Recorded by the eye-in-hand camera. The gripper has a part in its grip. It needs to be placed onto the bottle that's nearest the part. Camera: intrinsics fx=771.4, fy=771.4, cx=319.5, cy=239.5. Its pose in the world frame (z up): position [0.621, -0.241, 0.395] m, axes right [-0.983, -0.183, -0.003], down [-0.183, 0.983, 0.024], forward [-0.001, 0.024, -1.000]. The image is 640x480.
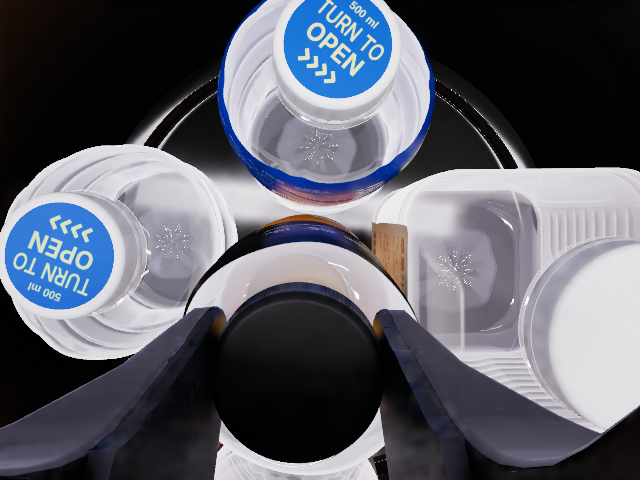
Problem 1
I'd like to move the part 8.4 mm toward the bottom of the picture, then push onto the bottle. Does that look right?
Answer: No. Tilt the part's tail end 2.7° toward the top of the picture, pivoting on its leading end. Then make that move, and push it straight on.
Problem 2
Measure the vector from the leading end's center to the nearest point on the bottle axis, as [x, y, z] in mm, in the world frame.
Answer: [-0.5, 8.5, 0.0]
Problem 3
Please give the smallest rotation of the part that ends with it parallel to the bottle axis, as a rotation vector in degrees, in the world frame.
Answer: [3, 1, 0]
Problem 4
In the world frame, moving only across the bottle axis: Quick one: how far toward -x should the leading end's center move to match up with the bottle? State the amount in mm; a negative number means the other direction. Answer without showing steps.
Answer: 0.5
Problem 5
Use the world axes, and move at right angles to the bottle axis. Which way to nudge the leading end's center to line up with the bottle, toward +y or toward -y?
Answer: +y
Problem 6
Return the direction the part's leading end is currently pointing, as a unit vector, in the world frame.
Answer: [0.02, -0.04, -1.00]
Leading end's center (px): (298, 363)
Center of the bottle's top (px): (293, 404)
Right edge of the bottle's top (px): (360, 404)
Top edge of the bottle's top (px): (293, 338)
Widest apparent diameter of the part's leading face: 166 px
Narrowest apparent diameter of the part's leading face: 162 px
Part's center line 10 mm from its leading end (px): (297, 377)
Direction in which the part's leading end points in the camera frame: [0.00, -0.07, 1.00]
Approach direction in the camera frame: [0.00, -0.02, 1.00]
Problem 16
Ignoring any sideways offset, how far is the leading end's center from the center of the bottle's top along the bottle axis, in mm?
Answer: Can't tell exactly when looking along the axis: roughly 0 to 16 mm. A look from the side would help.
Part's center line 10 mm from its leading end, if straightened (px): (297, 374)
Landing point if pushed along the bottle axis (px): (299, 359)
